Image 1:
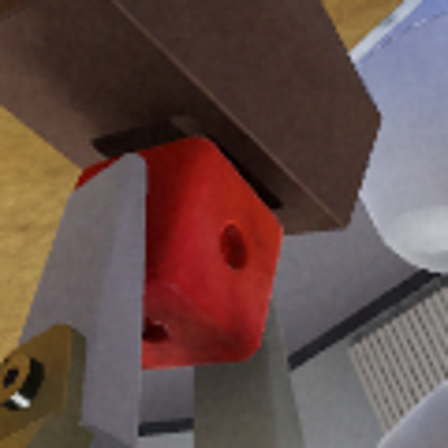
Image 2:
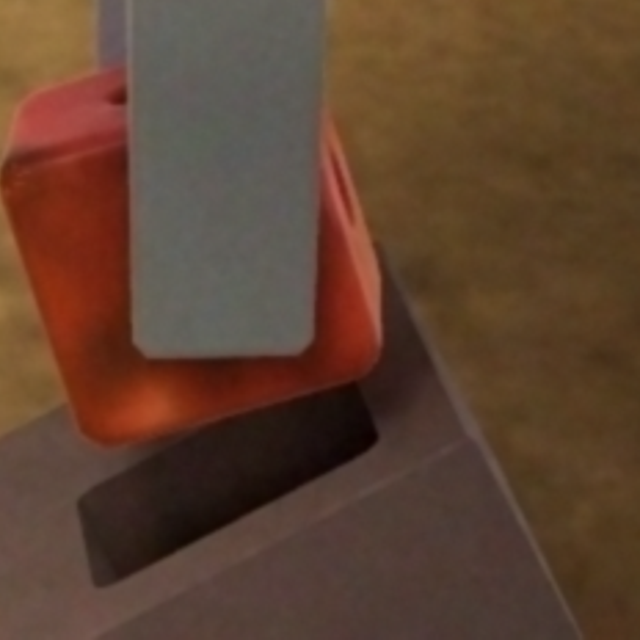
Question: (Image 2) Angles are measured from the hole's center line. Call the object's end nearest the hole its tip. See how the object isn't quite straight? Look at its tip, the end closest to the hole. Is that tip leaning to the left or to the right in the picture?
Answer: Left
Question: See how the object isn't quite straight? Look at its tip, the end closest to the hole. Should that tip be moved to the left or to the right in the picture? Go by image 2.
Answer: Right
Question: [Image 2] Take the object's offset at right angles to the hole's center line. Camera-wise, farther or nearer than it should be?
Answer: Farther
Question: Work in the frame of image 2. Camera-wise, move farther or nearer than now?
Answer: Nearer
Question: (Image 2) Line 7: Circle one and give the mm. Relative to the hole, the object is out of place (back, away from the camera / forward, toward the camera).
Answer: Back, away from the camera, 2.2 mm
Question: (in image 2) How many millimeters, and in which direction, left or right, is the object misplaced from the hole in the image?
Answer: 6.7 mm, right
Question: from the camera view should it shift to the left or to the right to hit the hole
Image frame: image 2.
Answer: to the left
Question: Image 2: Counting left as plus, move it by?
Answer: 6.7 mm
